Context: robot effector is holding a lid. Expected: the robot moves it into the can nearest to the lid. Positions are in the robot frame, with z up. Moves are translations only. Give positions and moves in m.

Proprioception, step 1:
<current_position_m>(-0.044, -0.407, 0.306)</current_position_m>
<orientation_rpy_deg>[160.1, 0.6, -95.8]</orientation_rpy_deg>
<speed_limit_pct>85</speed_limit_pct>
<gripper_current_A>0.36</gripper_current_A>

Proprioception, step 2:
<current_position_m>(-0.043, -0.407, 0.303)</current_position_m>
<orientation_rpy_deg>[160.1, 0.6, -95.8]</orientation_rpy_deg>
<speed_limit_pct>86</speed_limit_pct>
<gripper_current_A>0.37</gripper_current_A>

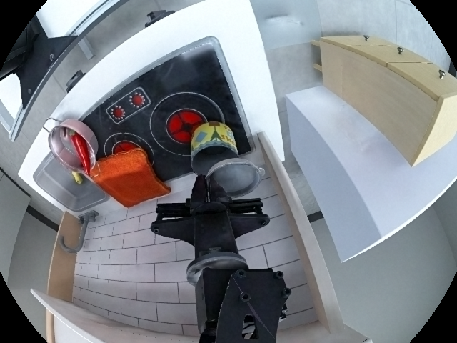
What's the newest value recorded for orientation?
[160.1, 0.6, -95.8]
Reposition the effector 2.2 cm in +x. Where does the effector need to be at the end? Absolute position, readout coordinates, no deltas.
(-0.021, -0.407, 0.303)
